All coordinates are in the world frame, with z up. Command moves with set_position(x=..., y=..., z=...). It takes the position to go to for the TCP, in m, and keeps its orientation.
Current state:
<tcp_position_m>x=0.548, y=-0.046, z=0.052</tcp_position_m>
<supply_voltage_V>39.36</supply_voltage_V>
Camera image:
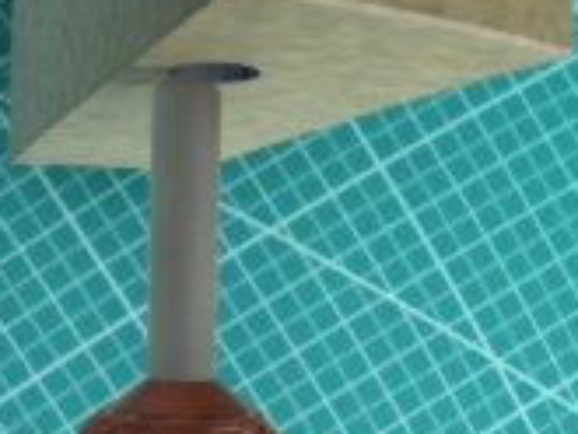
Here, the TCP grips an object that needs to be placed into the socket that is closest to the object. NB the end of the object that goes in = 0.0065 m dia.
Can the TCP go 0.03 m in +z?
set_position(x=0.548, y=-0.046, z=0.082)
